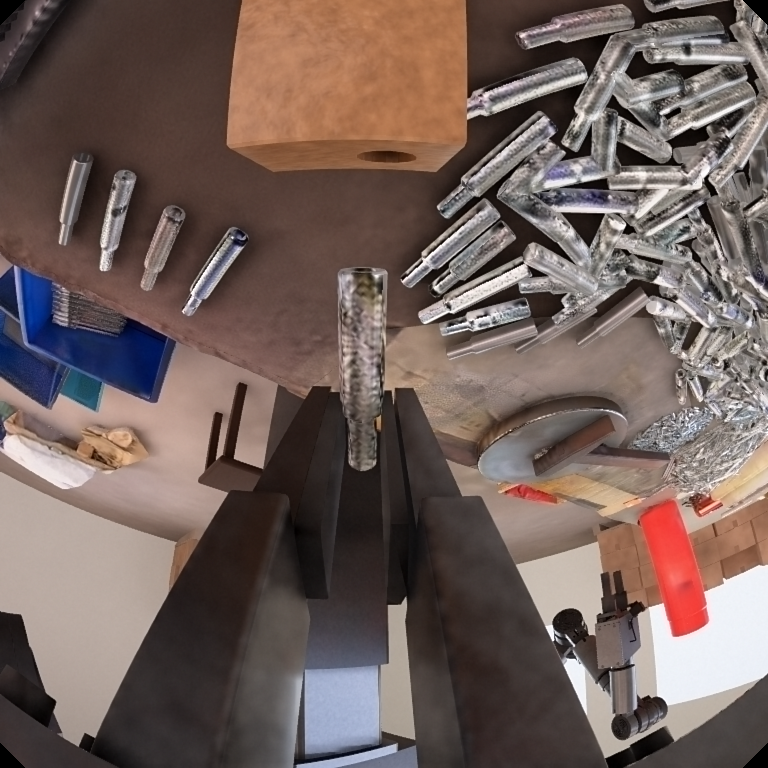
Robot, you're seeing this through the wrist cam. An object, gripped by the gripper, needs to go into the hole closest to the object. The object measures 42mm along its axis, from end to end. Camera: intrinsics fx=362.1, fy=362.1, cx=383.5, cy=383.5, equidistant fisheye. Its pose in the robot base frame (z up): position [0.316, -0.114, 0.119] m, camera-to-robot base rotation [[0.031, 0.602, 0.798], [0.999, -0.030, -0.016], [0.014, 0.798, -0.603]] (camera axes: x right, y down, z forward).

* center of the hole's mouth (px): (386,157)
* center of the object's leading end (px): (362,269)
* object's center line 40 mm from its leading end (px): (362,456)
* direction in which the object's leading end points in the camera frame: [0.02, -0.91, -0.42]
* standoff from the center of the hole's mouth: 19.6 mm
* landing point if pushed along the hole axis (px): (365,161)
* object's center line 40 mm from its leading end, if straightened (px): (361,457)
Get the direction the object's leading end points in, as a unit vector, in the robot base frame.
[-0.88, 0.06, -0.47]
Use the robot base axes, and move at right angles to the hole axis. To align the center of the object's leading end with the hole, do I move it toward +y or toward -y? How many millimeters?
+y, 3.7 mm
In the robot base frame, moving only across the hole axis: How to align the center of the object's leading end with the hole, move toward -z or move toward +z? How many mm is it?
+z, 4.0 mm
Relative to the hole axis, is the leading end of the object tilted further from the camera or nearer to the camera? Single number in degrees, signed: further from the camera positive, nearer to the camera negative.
-0.8
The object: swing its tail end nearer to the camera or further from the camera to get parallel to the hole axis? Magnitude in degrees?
nearer, 0.8°
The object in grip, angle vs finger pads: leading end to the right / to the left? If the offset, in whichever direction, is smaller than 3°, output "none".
none
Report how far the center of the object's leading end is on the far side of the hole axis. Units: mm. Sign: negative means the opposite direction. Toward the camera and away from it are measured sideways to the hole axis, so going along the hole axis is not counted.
4.5
